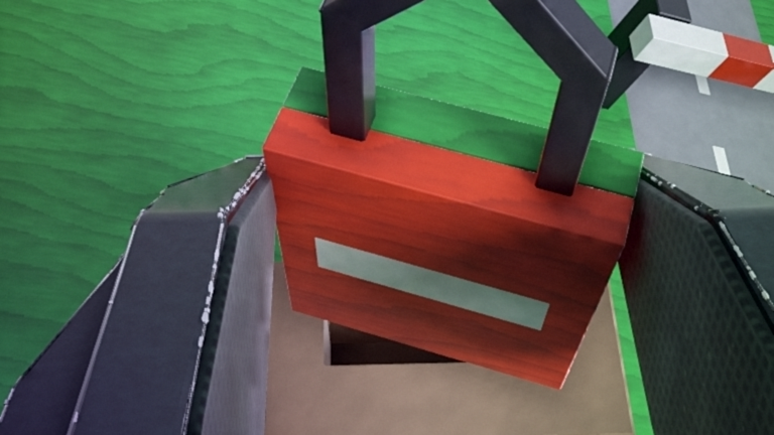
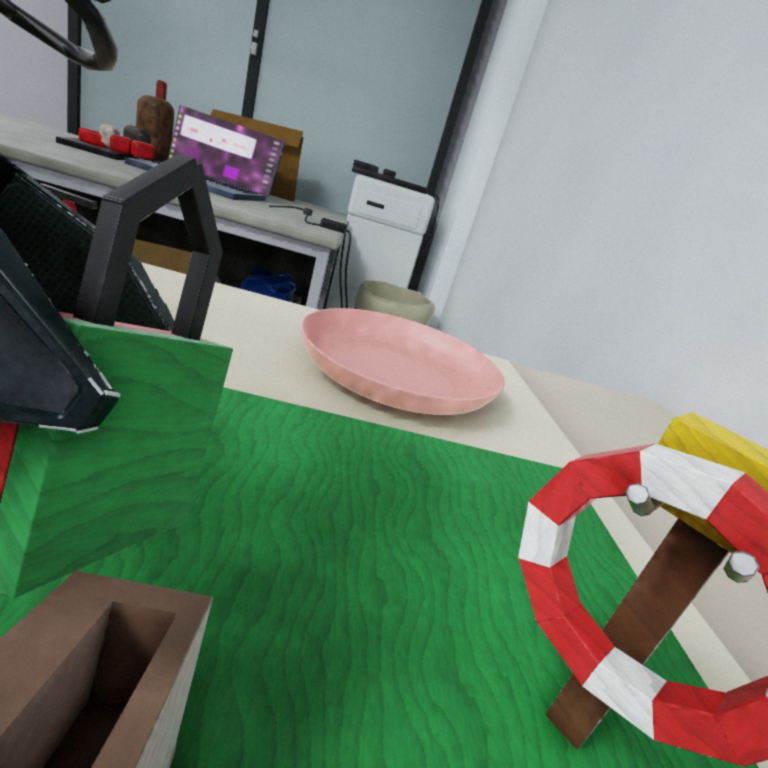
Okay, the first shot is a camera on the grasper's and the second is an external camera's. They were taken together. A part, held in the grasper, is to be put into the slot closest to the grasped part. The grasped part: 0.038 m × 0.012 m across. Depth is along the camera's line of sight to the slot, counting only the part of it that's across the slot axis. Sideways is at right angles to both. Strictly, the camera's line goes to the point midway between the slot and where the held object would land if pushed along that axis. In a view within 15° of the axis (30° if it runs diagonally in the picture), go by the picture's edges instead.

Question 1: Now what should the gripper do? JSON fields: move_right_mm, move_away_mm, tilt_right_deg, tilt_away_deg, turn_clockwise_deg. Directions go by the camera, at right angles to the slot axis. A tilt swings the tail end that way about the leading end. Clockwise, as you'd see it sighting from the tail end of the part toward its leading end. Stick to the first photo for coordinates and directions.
{"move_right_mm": 1.9, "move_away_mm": 8.1, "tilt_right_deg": 0, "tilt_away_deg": -1, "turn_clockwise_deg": -19}
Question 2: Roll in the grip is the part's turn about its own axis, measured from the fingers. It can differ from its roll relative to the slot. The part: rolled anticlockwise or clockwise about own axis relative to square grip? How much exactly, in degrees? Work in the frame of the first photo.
Clockwise, 19.4 deg
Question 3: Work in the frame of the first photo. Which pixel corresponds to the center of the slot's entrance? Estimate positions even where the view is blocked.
(446, 324)
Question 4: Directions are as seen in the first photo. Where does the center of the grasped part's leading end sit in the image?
(434, 311)
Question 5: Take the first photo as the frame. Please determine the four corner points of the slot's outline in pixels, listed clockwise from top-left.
(324, 289), (562, 284), (573, 360), (323, 365)
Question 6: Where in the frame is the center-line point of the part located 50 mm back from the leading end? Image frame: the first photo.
(461, 73)
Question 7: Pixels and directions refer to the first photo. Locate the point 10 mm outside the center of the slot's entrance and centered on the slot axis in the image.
(450, 296)
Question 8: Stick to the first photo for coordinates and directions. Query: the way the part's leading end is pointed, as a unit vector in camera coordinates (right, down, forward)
[-0.01, 0.53, 0.85]
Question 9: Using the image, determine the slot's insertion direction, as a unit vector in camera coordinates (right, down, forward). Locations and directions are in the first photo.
[-0.01, 0.52, 0.86]
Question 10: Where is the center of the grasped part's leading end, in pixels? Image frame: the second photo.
(92, 540)
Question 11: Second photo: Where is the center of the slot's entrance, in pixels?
(101, 670)
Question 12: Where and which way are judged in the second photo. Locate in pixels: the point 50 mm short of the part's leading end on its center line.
(163, 262)
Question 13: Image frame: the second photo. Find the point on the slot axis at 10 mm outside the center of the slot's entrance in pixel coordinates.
(114, 616)
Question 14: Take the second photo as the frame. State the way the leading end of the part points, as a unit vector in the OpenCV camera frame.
[-0.27, 0.96, 0.05]
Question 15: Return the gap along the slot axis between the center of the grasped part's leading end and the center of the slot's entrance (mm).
20.8 mm
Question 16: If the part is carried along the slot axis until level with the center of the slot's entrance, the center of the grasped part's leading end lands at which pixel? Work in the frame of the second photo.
(65, 650)
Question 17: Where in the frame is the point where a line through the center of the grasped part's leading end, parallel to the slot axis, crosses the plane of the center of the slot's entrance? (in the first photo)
(428, 368)
